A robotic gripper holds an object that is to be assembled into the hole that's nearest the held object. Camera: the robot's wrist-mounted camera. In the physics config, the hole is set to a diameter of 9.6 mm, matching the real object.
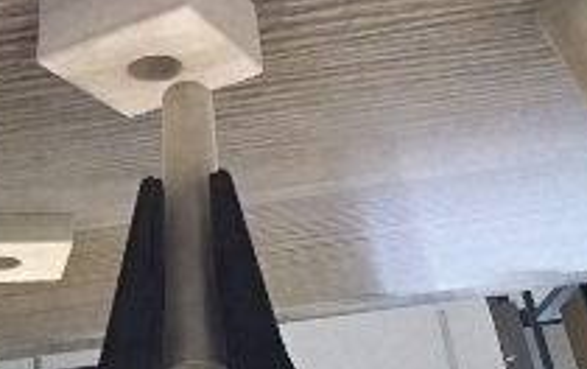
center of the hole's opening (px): (155, 70)
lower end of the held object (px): (187, 96)
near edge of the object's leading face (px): (186, 78)
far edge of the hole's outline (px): (156, 83)
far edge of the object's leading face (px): (187, 114)
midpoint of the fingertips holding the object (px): (192, 196)
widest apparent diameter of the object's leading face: 50 px
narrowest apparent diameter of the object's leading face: 35 px
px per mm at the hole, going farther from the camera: 2.7
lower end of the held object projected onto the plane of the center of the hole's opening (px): (185, 69)
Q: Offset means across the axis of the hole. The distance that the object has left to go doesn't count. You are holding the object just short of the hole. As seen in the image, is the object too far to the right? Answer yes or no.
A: Yes
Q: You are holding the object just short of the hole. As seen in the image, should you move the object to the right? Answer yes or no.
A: No
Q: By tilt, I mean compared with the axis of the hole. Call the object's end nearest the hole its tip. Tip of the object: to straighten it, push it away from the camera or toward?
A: Toward
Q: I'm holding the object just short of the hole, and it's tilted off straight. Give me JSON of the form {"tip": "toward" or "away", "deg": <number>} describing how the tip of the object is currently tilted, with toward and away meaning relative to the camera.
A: {"tip": "away", "deg": 18}
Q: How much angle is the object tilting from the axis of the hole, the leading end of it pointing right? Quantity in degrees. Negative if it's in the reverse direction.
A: 1
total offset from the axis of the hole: 5 mm
